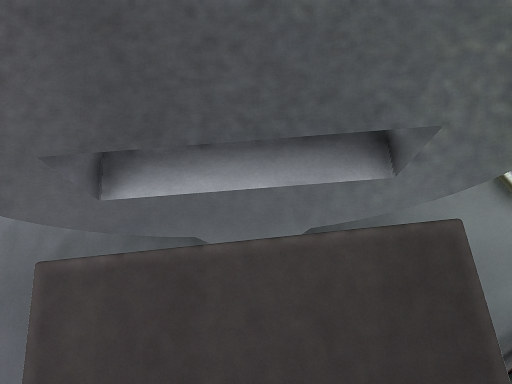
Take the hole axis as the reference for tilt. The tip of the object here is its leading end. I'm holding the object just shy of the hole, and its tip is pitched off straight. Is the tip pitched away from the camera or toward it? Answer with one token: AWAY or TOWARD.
AWAY
